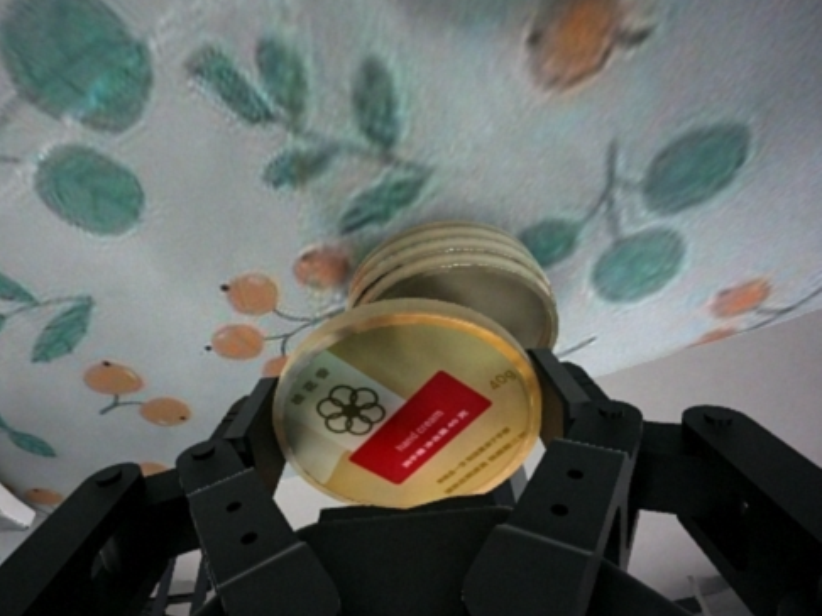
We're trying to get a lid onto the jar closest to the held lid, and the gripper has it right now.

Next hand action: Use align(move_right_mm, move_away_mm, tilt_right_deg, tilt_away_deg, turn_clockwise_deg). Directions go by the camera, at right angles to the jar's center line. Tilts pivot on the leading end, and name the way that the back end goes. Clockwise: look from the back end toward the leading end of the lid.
align(17.1, 8.2, 0, 13, 0)

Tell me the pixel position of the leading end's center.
(406, 410)

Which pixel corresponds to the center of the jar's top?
(452, 347)

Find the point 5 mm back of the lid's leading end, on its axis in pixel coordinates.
(407, 422)

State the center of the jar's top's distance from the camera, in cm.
16.6 cm

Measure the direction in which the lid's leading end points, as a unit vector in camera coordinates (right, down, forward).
[-0.02, -0.51, 0.86]

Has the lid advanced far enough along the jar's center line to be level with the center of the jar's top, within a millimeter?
no

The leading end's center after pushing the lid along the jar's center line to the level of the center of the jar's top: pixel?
(399, 338)
